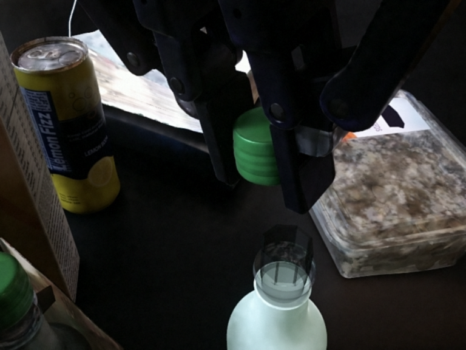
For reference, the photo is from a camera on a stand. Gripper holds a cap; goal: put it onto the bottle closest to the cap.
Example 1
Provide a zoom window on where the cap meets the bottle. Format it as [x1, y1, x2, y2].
[150, 90, 390, 330]
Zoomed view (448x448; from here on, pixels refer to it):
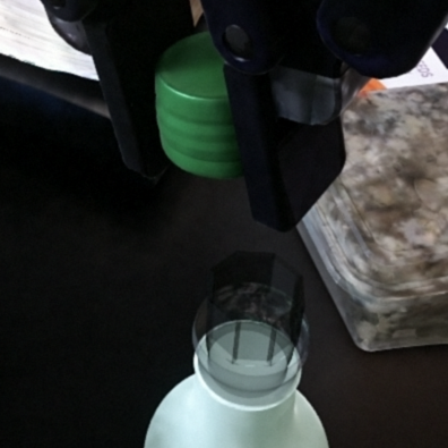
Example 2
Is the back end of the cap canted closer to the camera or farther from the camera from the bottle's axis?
farther
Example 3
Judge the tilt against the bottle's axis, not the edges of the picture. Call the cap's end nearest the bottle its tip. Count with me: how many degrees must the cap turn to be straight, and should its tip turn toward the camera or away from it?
4 degrees, away from the camera.
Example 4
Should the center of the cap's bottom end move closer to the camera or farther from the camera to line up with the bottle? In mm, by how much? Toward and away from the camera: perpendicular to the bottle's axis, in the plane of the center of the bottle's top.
9 mm closer
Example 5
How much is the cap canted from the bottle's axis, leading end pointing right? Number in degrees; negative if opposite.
6
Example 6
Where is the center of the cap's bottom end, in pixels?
(227, 139)
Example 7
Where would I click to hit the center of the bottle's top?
(256, 287)
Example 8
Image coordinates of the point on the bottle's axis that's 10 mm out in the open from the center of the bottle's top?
(260, 254)
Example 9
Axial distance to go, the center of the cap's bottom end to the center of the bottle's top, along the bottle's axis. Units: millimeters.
32 mm
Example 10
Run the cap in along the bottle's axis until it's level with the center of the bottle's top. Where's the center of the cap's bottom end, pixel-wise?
(219, 250)
